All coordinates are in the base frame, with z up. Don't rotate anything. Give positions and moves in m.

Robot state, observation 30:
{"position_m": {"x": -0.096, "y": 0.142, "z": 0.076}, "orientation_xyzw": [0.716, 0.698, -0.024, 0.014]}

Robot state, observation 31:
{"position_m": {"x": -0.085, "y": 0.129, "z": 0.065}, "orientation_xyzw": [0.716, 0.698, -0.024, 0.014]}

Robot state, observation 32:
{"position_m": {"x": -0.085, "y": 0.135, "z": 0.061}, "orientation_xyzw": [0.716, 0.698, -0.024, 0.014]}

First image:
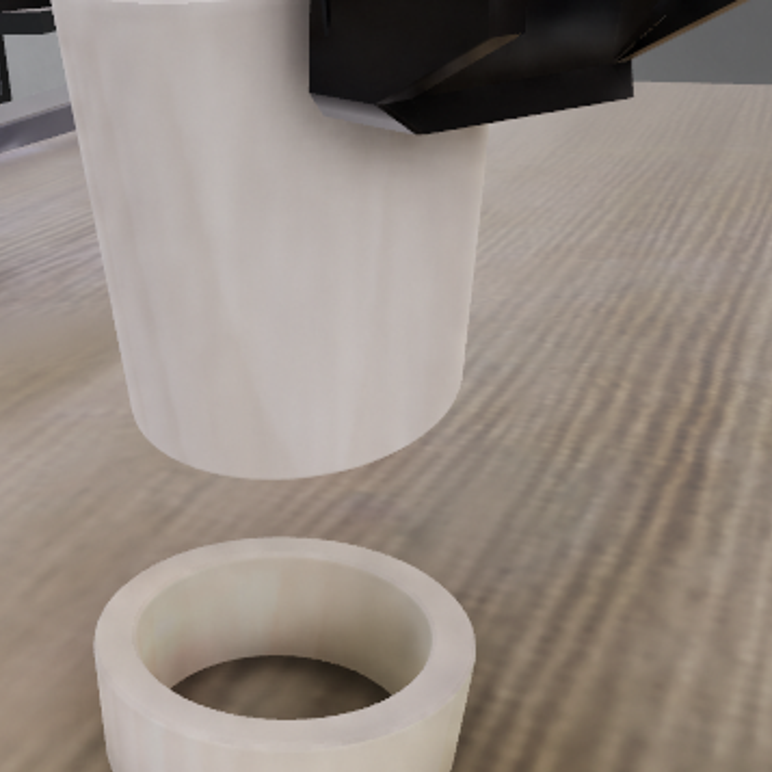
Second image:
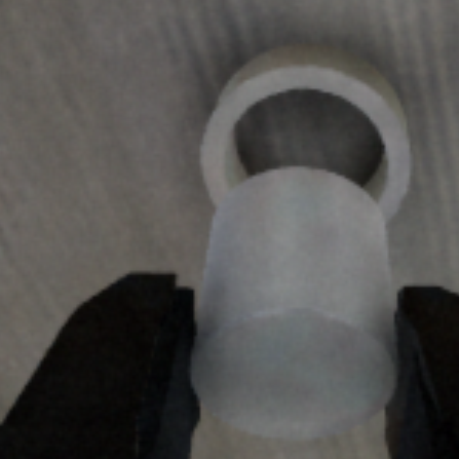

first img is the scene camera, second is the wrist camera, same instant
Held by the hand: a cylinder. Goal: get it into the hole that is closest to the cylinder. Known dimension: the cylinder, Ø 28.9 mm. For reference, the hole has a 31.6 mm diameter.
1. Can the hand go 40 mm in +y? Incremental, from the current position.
{"x": 0.000, "y": 0.040, "z": 0.000}
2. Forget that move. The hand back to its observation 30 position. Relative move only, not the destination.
{"x": -0.011, "y": 0.007, "z": 0.015}
